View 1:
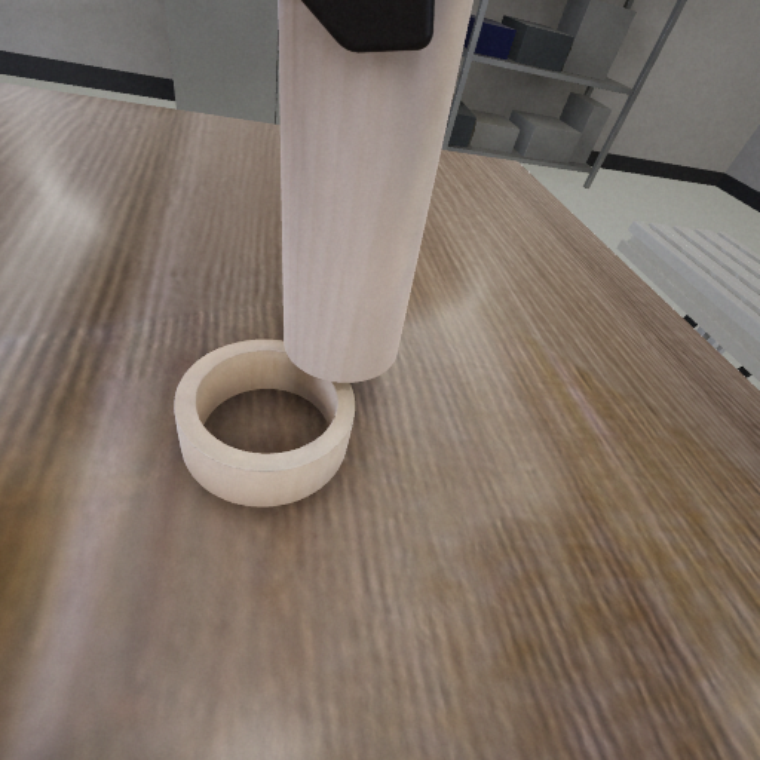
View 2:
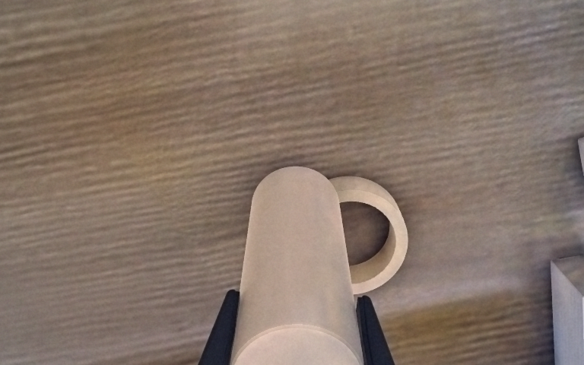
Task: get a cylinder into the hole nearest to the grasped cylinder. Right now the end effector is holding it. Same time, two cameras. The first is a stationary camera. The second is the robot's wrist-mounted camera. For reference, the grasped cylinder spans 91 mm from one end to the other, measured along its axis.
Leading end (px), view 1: (341, 342)
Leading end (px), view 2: (295, 207)

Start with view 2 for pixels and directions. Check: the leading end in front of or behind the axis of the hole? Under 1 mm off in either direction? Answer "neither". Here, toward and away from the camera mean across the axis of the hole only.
In front

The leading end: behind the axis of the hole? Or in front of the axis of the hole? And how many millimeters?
In front, 18 mm

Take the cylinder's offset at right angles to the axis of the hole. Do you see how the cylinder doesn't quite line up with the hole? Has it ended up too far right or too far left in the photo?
It's ended up too far left.

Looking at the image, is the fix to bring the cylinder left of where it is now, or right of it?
The fix is to bring it right.
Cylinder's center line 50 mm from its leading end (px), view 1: (361, 141)
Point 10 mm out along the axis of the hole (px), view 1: (270, 365)
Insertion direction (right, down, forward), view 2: [-0.01, -0.33, 0.94]
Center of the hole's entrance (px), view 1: (269, 396)

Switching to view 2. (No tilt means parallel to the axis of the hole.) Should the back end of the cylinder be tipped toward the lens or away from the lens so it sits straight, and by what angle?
Toward the lens, 3°
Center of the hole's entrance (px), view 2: (350, 243)

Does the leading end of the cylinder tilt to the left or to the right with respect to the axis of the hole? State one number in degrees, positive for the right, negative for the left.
1
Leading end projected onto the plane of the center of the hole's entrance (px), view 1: (340, 352)
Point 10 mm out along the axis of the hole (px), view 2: (352, 256)
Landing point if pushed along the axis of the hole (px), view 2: (295, 203)

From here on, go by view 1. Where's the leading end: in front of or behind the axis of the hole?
Behind

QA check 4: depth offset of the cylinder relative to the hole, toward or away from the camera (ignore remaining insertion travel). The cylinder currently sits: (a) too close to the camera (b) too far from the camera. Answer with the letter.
b
